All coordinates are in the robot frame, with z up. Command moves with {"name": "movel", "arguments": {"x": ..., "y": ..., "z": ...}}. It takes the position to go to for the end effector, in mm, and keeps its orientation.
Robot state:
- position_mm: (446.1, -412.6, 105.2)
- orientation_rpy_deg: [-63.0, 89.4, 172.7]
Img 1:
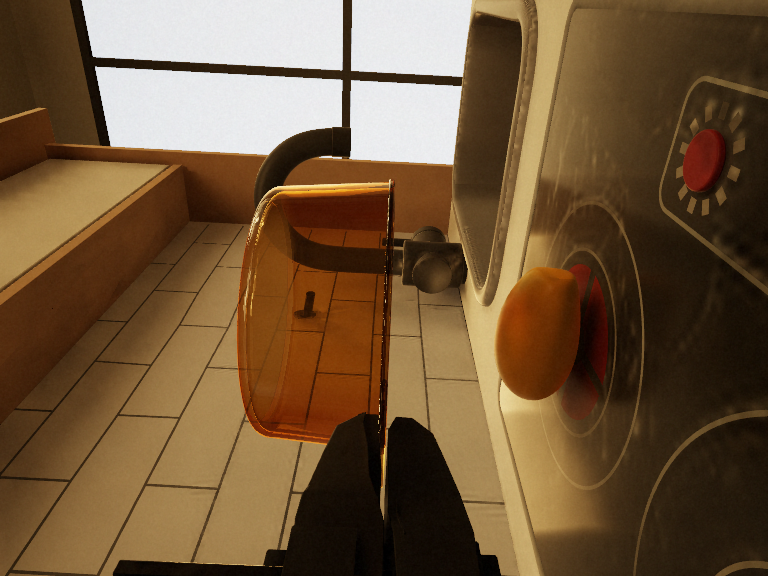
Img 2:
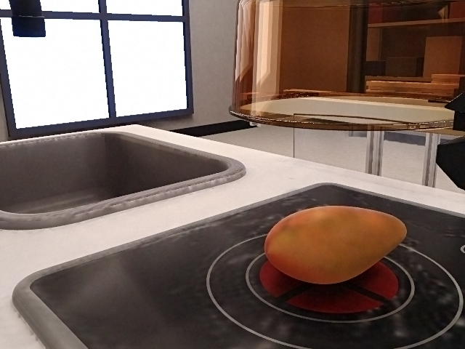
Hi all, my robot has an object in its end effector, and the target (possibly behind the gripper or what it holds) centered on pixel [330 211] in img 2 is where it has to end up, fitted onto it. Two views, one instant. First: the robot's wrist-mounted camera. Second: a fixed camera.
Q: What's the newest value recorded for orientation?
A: [-63.0, 89.4, 172.7]
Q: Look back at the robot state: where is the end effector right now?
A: (446.1, -412.6, 105.2)
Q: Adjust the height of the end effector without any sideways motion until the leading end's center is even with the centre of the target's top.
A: {"name": "movel", "arguments": {"x": 446.1, "y": -412.6, "z": 69.3}}
